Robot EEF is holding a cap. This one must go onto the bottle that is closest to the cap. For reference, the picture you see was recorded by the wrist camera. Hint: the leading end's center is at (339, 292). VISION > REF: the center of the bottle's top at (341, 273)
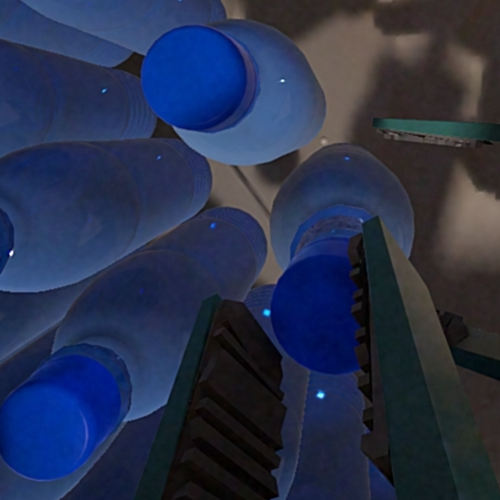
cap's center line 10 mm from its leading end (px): (331, 310)
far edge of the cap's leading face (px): (338, 347)
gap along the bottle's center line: 5.6 mm
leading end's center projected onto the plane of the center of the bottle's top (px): (339, 284)
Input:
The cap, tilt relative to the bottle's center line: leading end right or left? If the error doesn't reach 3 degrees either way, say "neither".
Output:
right
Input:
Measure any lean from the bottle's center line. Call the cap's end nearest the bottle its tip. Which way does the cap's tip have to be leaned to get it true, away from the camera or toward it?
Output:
Away
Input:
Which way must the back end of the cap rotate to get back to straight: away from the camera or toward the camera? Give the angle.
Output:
Toward the camera, 4.8°
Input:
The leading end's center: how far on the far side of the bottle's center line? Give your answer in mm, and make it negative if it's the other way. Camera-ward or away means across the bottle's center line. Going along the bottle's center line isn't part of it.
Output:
+2.9
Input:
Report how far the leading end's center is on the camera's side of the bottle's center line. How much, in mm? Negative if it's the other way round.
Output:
-2.9
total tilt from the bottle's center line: 11.2 degrees
